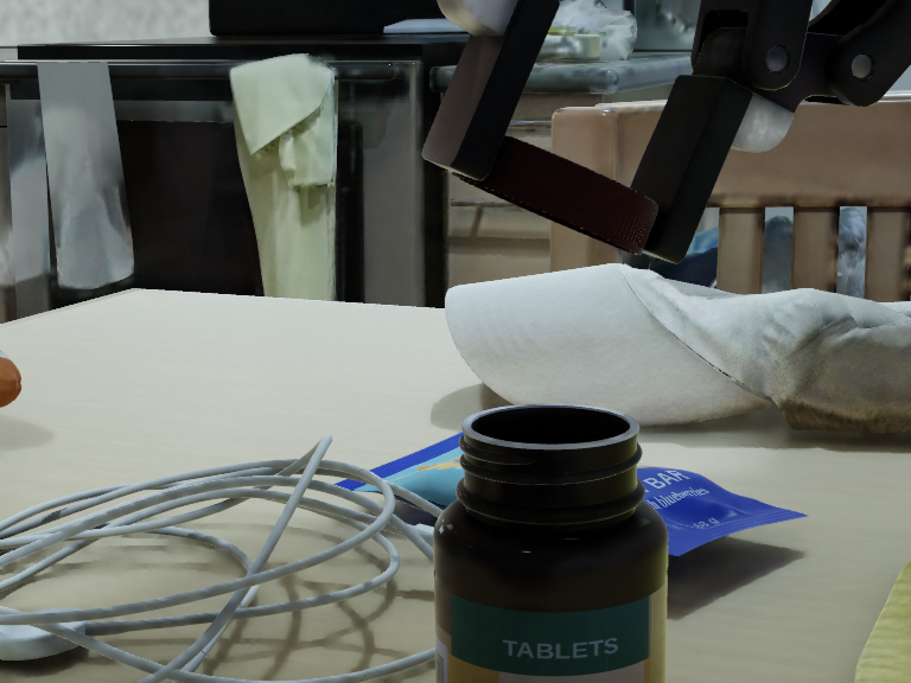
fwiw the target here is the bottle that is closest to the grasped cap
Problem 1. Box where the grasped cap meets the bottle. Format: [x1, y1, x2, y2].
[410, 60, 790, 440]
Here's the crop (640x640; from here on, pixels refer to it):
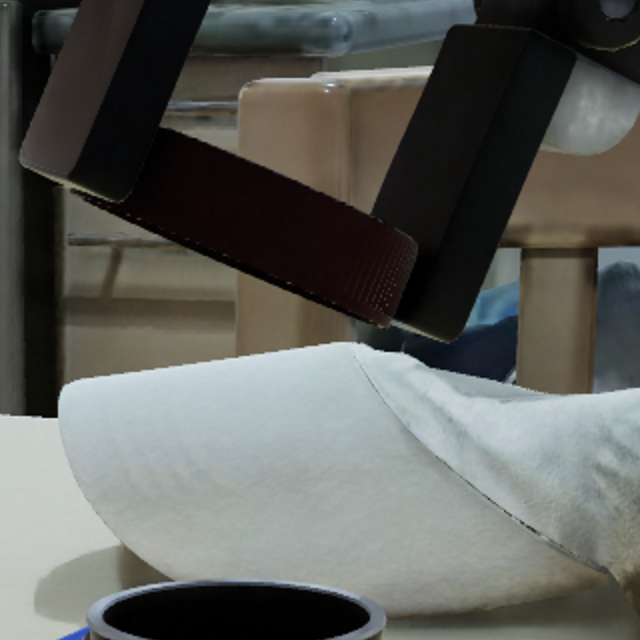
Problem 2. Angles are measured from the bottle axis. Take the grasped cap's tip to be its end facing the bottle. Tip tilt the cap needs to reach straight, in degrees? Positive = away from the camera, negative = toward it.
+8.6°
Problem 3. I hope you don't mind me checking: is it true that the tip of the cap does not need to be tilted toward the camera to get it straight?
Yes
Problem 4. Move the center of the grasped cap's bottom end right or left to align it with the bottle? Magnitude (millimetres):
1 mm right
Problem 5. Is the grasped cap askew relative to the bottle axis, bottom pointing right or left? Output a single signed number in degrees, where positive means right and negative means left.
-23.5
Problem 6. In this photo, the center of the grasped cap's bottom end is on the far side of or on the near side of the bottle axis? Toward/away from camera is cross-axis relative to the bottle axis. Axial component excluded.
far side
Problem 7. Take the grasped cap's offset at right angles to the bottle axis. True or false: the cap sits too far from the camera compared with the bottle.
True
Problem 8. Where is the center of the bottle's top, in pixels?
(236, 612)
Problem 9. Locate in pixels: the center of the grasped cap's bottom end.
(228, 261)
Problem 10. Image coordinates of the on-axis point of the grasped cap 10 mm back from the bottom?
(261, 183)
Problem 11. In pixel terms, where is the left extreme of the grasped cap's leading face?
(69, 192)
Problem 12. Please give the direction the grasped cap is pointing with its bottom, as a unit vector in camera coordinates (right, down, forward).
[-0.40, 0.92, 0.06]
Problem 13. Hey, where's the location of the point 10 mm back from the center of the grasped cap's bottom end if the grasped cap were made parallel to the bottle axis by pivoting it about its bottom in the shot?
(227, 177)
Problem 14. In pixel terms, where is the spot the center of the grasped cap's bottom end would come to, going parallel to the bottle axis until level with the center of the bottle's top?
(228, 588)
